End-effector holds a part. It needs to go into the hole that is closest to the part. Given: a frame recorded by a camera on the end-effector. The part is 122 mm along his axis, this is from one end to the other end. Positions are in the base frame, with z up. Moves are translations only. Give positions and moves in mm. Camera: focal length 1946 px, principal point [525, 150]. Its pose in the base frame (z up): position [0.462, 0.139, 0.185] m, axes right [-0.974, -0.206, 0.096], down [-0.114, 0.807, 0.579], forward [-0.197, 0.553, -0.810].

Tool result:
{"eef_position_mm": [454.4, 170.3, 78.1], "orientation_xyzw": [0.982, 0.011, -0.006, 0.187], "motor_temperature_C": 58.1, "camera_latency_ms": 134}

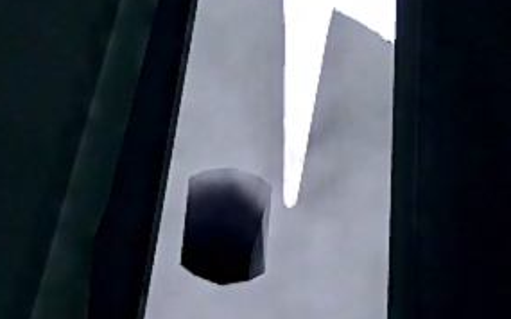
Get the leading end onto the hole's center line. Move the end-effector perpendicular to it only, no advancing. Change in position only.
[4.8, 2.4, 3.7]
